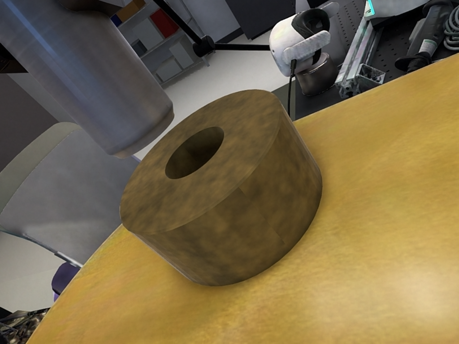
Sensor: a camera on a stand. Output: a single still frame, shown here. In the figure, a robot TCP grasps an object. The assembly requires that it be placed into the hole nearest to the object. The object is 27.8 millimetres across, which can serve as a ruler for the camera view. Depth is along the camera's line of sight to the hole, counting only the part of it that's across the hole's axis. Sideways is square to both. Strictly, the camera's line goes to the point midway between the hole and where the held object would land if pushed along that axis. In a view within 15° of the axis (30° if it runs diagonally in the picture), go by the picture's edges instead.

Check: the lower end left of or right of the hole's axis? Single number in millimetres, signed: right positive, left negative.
-8.9
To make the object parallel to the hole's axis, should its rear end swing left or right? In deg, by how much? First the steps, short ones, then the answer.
Lower end at (146, 135)
30 mm back along its center line: (81, 57)
If it were straight, that would be at (77, 60)
The difference has a component of 4.7 px right
At about 3.42 px/mm, that's 4.7 / 3.42 = 1.4 mm
Its rear end leans asin(1.4 / 30) = 3° that way, so its lower end points left
So: 3 degrees left
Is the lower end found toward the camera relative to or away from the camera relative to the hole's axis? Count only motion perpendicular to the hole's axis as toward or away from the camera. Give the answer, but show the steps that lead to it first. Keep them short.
Lower end at (146, 135), hole at (193, 151)
Gap along the axis ≈ 19.8 mm
Pushed straight in, it lands at (182, 173)
Its miss has a component of 9.0 px toward the camera
Scale that way ≈ 1.11 px/mm
Offset = 9.0 / 1.11 = 8.1 mm
So: toward
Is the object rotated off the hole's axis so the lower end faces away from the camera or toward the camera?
toward
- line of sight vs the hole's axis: 66 degrees
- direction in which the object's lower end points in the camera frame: [0.53, 0.72, 0.45]
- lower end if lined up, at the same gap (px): (161, 113)
